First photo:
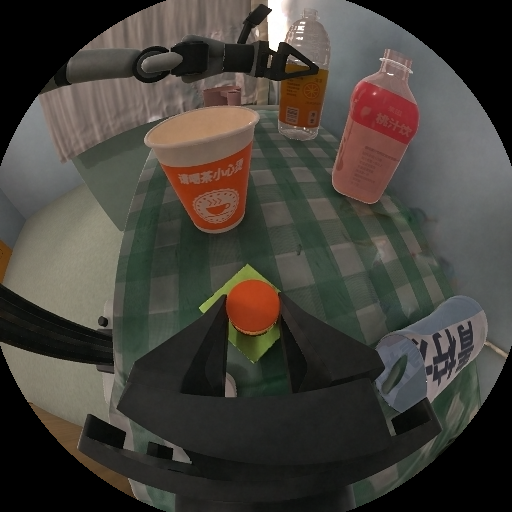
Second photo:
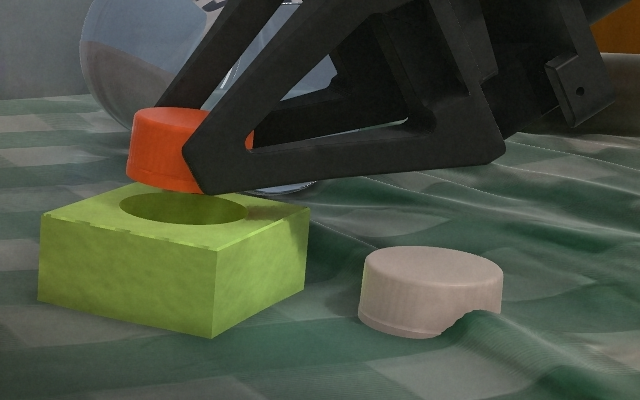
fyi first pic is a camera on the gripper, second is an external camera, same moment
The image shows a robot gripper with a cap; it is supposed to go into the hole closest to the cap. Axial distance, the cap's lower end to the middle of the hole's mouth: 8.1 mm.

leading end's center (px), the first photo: (253, 310)
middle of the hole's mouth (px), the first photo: (253, 312)
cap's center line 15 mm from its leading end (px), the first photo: (252, 305)
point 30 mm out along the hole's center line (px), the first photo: (253, 299)
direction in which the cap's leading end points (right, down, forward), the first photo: [-0.01, 0.47, 0.88]
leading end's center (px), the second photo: (187, 178)
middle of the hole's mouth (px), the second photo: (184, 208)
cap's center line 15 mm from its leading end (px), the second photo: (194, 123)
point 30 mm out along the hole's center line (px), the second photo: (191, 98)
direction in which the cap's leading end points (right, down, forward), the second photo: [-0.13, 0.97, 0.22]
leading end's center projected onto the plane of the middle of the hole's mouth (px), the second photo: (185, 208)
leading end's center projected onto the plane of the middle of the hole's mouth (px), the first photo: (253, 312)
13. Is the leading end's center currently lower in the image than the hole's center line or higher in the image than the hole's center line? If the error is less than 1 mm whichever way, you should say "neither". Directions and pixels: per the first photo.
neither
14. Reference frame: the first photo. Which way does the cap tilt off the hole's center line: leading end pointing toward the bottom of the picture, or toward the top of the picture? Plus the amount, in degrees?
up, 3°
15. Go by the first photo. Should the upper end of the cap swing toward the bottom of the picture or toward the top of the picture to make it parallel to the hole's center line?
up
